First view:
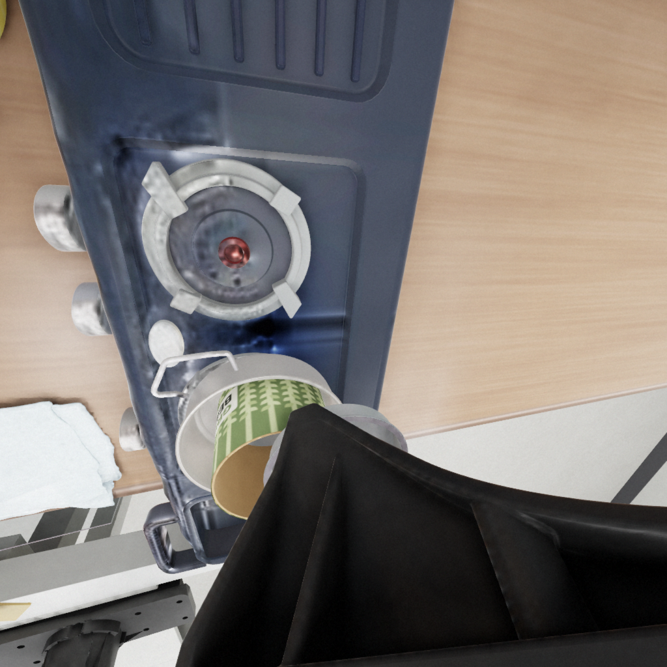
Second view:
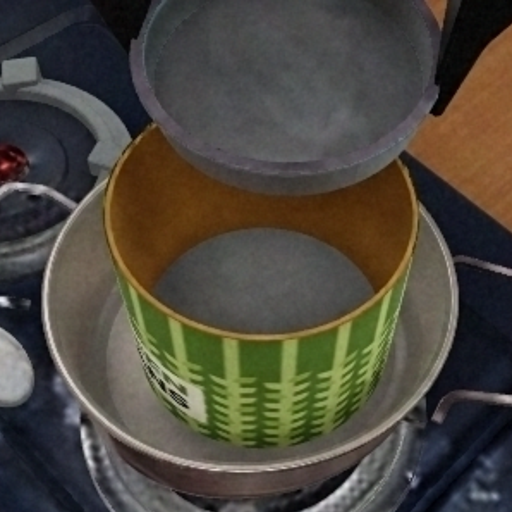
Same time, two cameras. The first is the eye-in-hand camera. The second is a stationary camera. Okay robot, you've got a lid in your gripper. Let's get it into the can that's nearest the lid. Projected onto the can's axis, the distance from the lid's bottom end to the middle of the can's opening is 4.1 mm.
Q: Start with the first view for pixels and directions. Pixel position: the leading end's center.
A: [333, 452]
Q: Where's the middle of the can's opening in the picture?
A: [281, 478]
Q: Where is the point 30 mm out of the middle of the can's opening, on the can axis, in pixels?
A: [291, 544]
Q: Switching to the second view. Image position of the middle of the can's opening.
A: [263, 203]
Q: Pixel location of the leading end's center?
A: [289, 85]
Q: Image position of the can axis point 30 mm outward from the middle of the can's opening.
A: [264, 91]
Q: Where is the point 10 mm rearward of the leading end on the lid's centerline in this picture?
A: [289, 49]
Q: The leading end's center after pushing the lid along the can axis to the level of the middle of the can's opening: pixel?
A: [288, 99]
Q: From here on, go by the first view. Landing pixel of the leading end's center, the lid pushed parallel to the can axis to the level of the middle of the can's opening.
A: [331, 445]
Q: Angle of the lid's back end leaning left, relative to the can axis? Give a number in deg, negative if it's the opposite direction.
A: +4
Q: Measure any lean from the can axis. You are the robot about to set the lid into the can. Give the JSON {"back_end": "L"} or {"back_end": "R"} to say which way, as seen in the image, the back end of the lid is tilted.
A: {"back_end": "L"}
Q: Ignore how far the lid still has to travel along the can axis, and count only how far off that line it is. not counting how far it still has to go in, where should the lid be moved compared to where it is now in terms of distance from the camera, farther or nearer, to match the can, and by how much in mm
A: farther, 12 mm
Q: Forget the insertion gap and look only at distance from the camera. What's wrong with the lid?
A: Too close to the camera.
